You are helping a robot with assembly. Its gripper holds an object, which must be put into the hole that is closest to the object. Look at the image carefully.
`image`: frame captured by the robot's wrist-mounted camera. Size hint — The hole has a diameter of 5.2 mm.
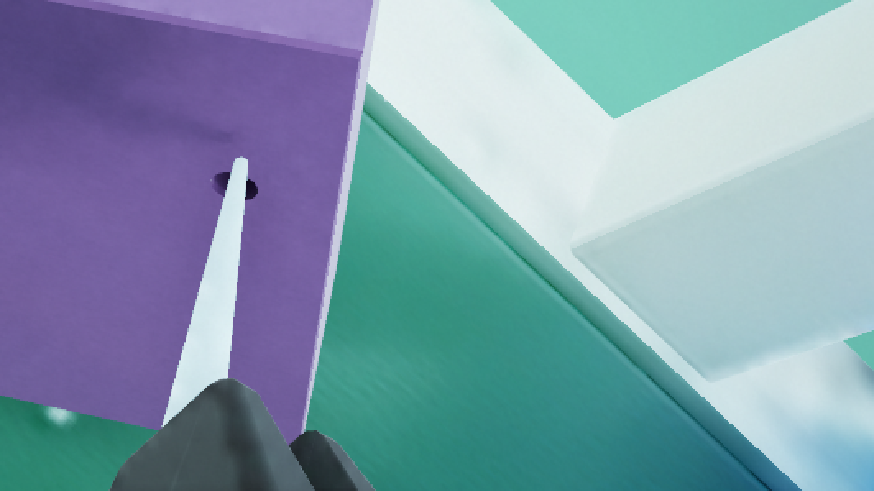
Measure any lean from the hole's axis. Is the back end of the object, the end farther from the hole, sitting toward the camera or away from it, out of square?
Toward the camera

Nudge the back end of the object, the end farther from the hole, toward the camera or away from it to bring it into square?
Away from it

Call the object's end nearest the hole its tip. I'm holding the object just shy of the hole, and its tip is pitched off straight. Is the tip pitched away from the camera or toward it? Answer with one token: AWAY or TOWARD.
AWAY

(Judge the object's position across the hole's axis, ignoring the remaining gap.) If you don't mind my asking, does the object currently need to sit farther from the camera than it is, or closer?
farther

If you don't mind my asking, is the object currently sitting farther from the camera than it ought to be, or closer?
closer

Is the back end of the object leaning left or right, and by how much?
Right, 2.5°

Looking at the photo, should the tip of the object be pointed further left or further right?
It should be pointed further right.
